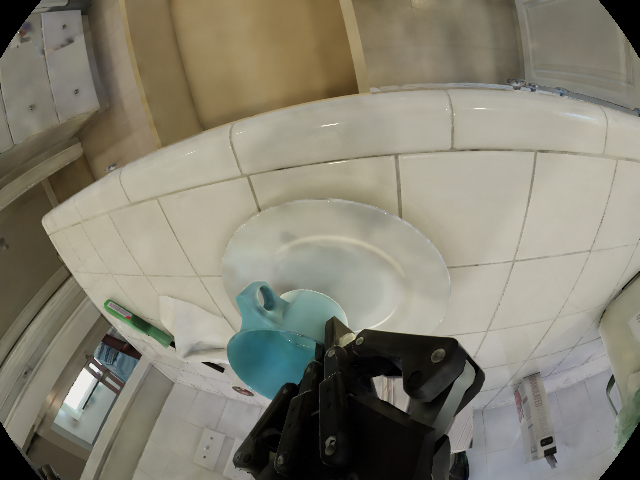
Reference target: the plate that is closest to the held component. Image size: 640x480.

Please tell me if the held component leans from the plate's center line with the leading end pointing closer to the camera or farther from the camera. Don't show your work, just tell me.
farther

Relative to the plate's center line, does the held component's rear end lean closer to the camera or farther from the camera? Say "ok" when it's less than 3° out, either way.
closer

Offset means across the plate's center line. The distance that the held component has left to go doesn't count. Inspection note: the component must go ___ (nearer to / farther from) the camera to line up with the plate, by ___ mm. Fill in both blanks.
Nearer to, 9.0 mm

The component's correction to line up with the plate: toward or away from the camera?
Toward

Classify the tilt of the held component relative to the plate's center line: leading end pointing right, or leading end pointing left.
right

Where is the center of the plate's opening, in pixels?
[330, 306]

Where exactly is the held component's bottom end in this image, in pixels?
[310, 318]

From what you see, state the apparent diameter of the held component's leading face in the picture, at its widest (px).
74 px

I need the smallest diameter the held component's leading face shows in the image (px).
52 px

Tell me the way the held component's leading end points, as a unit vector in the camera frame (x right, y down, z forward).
[0.21, -0.40, 0.89]

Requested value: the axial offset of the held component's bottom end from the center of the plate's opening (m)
0.0114 m

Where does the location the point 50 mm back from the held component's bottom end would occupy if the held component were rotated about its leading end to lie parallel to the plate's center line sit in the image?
[297, 367]

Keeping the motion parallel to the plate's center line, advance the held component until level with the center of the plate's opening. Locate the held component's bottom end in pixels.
[312, 309]
